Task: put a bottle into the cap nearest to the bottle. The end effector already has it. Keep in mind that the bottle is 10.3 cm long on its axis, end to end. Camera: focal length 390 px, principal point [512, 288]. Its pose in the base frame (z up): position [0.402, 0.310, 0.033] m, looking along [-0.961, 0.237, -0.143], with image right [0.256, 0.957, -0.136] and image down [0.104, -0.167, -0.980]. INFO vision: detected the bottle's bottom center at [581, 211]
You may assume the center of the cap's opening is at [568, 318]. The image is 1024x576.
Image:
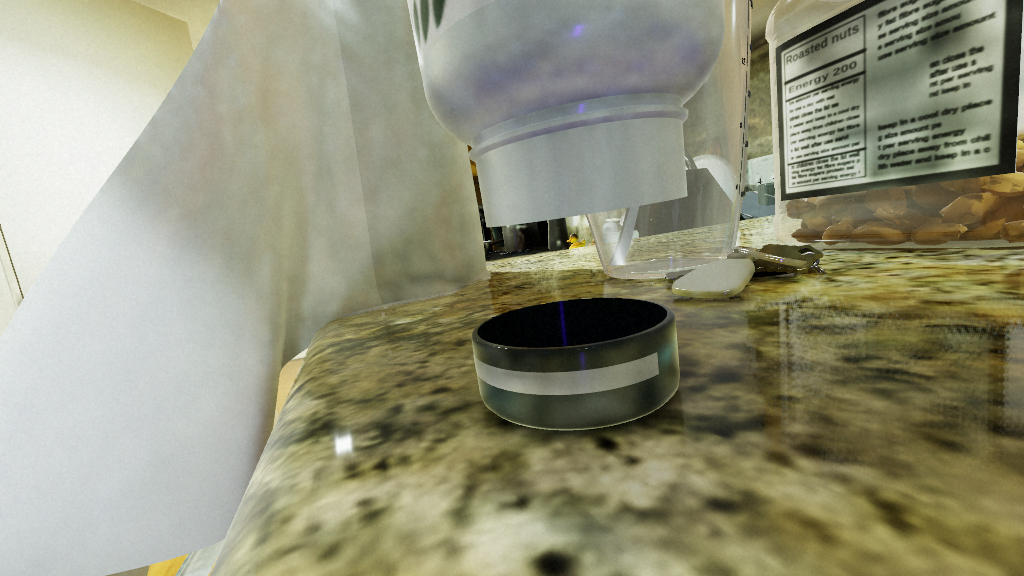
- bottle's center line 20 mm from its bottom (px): [568, 100]
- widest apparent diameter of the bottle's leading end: 203 px
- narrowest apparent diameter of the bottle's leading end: 6 px
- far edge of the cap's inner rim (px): [568, 300]
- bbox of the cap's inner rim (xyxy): [477, 298, 666, 347]
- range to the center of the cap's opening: 8.0 cm
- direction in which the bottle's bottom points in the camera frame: [0.16, 0.97, 0.19]
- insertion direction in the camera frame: [0.14, 0.98, 0.14]
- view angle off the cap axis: 76°
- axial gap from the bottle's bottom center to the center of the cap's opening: 20.6 mm
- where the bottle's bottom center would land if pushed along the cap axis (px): [593, 316]
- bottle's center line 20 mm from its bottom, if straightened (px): [569, 101]

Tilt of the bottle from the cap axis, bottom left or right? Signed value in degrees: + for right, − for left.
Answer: 1

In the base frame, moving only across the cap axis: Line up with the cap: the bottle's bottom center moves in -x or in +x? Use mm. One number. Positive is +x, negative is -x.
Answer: -2.7

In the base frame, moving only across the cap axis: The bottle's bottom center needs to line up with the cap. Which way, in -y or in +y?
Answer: -y

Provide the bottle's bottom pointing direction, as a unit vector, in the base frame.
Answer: [-0.04, 0.03, -1.00]

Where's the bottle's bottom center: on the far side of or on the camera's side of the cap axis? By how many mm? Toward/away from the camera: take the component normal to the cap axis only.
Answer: 0.8 mm to the camera's side

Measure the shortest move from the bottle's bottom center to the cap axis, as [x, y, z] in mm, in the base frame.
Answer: [-2.7, -4.2, 0.0]

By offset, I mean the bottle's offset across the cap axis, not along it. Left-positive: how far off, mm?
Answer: -4.9 mm

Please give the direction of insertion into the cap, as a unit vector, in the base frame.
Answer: [0.00, 0.00, -1.00]

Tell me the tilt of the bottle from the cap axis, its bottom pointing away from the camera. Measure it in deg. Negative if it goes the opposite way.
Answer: 3

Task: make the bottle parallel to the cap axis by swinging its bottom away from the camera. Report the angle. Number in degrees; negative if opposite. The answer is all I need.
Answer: -3
